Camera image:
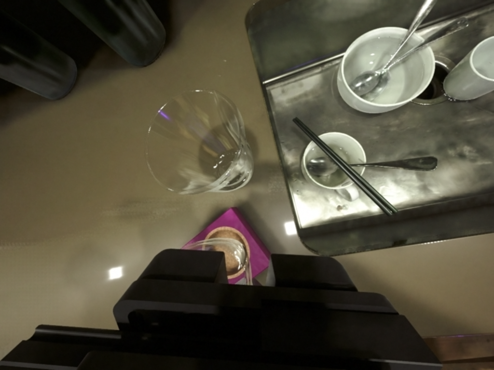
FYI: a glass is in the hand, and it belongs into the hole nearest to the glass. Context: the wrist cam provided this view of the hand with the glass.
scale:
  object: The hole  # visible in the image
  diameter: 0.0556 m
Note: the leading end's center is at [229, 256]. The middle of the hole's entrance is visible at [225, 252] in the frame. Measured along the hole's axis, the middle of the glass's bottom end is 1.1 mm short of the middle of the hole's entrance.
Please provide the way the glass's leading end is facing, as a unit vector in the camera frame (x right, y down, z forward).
[0.16, 0.06, 0.98]

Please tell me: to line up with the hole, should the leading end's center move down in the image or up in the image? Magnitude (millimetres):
up, 4 mm

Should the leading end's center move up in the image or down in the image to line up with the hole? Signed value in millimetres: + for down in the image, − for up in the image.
-4

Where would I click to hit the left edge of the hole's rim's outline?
[204, 250]

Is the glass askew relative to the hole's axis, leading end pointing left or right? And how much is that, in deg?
left, 3 degrees

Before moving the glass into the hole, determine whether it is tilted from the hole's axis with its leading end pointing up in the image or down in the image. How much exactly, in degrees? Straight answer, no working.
up, 3 degrees

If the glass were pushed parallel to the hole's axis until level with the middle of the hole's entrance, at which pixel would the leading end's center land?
[230, 256]

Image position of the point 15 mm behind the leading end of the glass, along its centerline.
[226, 261]
